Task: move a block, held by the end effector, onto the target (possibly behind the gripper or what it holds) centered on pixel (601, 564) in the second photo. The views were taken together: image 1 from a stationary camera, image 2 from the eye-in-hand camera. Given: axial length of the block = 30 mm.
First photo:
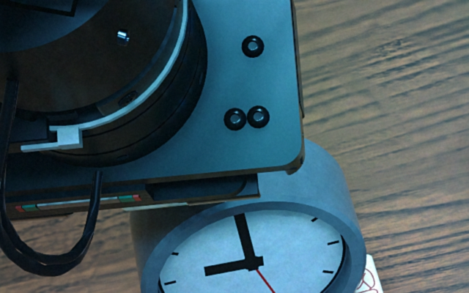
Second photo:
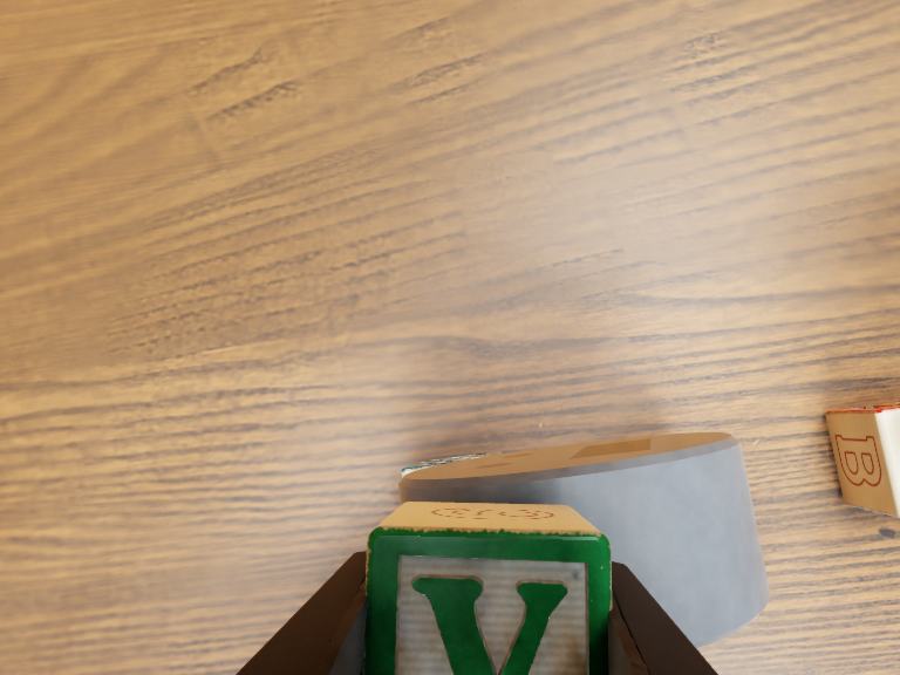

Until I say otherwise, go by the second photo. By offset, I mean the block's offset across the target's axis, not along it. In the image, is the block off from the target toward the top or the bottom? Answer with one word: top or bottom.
bottom
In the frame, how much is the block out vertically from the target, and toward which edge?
4.2 mm, toward the bottom edge
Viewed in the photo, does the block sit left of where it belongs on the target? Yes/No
Yes
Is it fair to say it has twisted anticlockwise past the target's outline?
No
